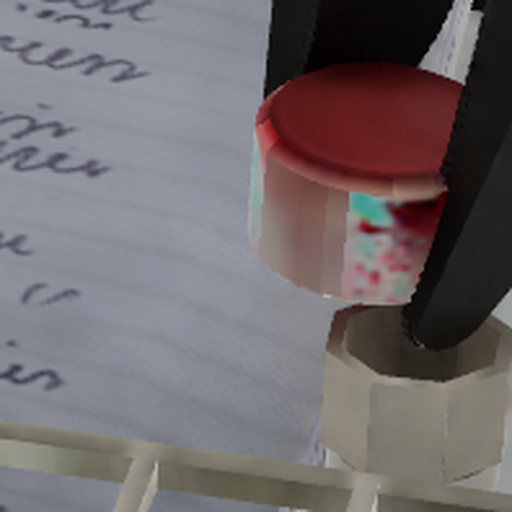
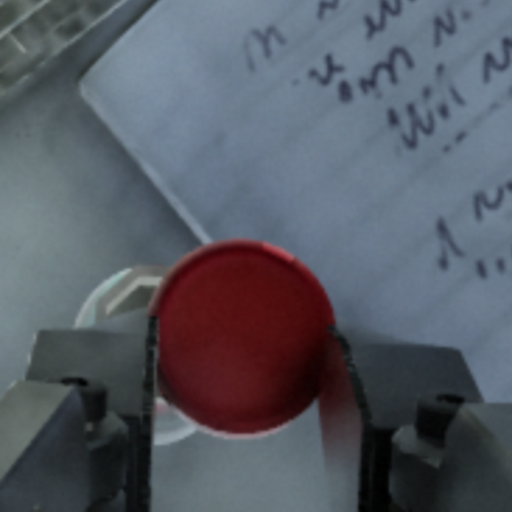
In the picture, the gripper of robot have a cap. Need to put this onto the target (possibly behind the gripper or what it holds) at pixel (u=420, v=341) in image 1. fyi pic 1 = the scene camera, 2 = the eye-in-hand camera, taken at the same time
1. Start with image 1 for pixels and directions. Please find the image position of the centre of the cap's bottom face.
(371, 241)
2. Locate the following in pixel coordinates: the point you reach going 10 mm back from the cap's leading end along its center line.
(380, 147)
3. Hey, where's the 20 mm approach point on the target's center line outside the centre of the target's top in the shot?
(434, 147)
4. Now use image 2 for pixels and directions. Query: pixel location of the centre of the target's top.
(159, 330)
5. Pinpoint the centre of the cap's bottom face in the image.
(237, 345)
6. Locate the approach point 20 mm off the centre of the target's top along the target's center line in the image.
(163, 313)
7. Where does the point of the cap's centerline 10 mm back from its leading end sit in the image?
(240, 337)
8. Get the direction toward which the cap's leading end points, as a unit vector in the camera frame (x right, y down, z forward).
[0.05, 0.30, 0.95]
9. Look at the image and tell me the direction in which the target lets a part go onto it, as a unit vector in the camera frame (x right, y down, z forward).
[0.01, 0.30, 0.95]
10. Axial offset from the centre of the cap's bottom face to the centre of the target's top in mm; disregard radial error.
5.1 mm
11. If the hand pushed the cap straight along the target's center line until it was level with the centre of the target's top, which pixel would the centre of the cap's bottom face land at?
(235, 348)
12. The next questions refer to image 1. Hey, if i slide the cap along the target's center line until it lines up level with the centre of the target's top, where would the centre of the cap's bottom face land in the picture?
(368, 289)
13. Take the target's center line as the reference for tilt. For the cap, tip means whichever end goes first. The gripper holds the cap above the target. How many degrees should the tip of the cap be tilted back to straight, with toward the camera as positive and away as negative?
+2°
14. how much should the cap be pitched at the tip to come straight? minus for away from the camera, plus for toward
+2°
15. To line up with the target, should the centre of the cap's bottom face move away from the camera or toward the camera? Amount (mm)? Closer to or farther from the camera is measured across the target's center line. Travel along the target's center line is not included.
8.6 mm toward
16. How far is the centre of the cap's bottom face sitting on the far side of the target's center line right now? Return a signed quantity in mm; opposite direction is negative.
8.6
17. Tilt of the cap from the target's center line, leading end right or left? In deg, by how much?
1° left
